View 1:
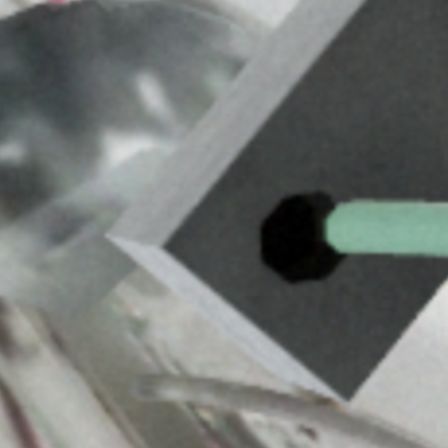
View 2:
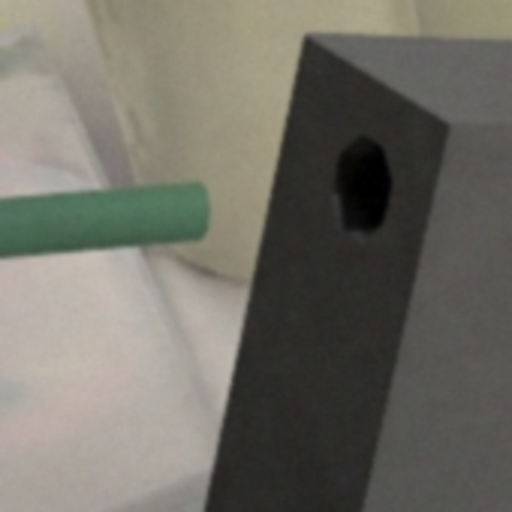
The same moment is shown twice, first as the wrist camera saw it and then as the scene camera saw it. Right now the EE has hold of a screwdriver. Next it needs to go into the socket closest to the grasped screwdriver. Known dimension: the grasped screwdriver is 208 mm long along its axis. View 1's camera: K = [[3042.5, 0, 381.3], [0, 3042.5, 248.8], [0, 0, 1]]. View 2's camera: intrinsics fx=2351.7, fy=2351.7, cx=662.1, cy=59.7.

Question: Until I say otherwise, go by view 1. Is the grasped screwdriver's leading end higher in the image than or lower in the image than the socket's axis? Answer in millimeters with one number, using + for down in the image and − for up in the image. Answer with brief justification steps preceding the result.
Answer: Leading end at (348, 225), socket at (306, 236)
Gap along the axis ≈ 16.9 mm
Pushed straight in, it lands at (313, 220)
Its miss has a component of 15.3 px up in the image
Scale that way ≈ 9.64 px/mm
Offset = 15.3 / 9.64 = 1.6 mm
Final answer: -1.6
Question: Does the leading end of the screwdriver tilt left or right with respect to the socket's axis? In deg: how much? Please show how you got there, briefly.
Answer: Leading end at (348, 225)
10 mm back along its center line: (385, 227)
If it were straight, that would be at (371, 228)
The difference has a component of 15.0 px right
At about 10.23 px/mm, that's 15.0 / 10.23 = 1.5 mm
Its tail end leans asin(1.5 / 10) = 9° that way, so its leading end points left
Final answer: Left, 9°
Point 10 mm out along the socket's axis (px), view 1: (326, 239)
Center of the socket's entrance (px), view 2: (361, 190)
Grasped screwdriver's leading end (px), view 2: (202, 211)
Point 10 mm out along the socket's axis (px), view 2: (269, 191)
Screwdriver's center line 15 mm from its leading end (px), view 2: (37, 224)
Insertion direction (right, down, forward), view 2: [0.75, 0.03, 0.67]
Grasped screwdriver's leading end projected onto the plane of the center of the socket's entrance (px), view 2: (360, 208)
